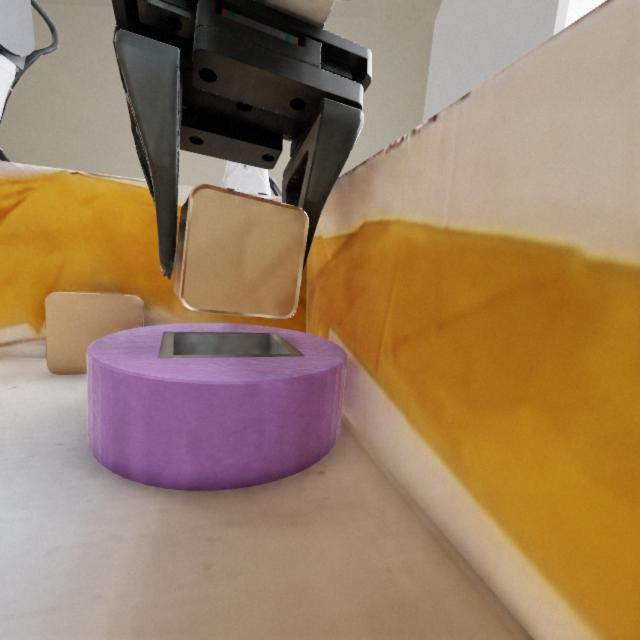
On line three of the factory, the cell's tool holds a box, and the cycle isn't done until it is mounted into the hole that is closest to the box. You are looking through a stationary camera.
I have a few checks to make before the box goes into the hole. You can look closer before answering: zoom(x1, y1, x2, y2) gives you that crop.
zoom(90, 160, 370, 440)
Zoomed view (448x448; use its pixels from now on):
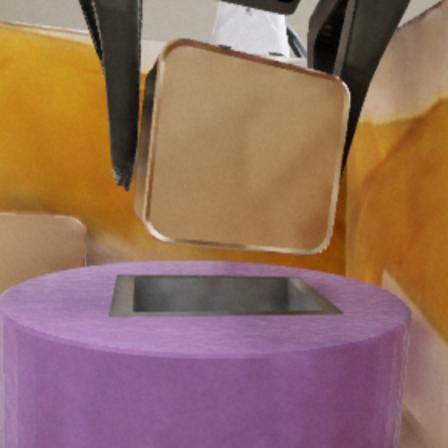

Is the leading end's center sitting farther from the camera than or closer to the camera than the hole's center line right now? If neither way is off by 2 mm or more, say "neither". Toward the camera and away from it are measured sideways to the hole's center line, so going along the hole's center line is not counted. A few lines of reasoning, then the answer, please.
Leading end at [225, 241], hole at [223, 292]
Gap along the axis ≈ 15.3 mm
Pushed straight in, it lands at [223, 296]
Its miss has a component of 3.2 px closer to the camera
Scale that way ≈ 0.8 px/mm
Offset = 3.2 / 0.8 = 4.0 mm
Answer: closer

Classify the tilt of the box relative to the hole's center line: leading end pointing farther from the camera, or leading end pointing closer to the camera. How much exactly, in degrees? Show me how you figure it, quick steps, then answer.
If it were straight, the box would be seen about 82° from end-on
It's seen about 84° from end-on
Its back end leans 84 - 82 = 2° farther from the camera, so its leading end points closer to the camera
Answer: closer, 2 degrees

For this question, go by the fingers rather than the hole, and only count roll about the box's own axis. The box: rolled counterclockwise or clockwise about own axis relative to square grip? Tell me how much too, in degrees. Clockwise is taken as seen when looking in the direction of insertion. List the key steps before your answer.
Across its leading end, its midline runs from [143, 233] to [298, 248]
Square in the fingers, that would run from [143, 233] to [300, 249]
So it's rolled about 4° counterclockwise
Answer: counterclockwise, 4 degrees

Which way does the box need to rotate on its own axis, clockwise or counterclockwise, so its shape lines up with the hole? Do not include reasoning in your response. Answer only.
clockwise

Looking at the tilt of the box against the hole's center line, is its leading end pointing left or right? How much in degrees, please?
left, 4 degrees

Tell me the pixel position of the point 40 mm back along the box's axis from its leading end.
[243, 93]

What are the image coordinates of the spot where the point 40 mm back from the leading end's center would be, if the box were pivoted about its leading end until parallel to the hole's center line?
[233, 91]

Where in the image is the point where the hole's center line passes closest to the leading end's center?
[226, 239]

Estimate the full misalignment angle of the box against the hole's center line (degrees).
4 degrees
